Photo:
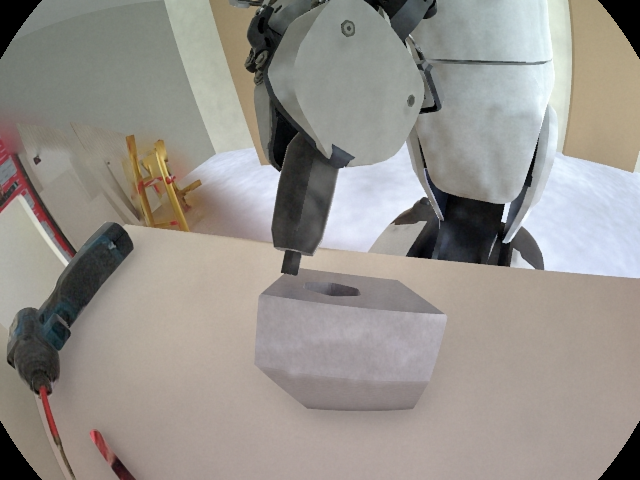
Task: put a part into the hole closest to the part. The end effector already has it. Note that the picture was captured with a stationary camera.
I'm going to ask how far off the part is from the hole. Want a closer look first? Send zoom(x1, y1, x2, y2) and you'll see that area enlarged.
zoom(130, 130, 380, 380)
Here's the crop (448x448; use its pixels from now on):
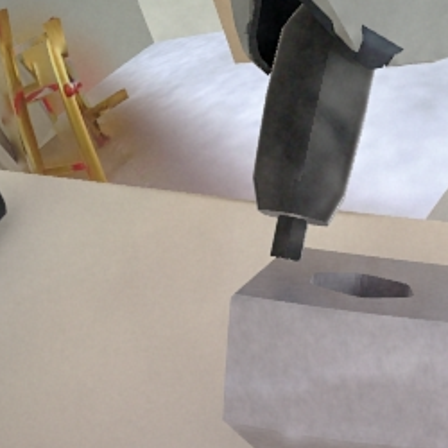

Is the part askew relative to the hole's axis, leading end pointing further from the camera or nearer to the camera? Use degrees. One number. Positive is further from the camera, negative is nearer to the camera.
-12

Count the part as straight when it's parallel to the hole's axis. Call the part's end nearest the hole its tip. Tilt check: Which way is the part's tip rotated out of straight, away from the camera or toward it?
The tip is rotated 12° toward the camera.

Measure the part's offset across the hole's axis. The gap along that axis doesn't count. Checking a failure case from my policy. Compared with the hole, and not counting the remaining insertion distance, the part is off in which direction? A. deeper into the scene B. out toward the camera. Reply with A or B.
B

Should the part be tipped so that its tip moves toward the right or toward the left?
Its tip should move toward the right.

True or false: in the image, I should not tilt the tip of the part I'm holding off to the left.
True
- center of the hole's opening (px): (361, 284)
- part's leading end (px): (285, 259)
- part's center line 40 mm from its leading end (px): (330, 45)
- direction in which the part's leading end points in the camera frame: [-0.18, 0.97, -0.17]
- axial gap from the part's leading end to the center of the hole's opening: 3 mm
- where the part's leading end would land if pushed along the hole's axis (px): (283, 279)
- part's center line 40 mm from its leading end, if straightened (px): (316, 26)
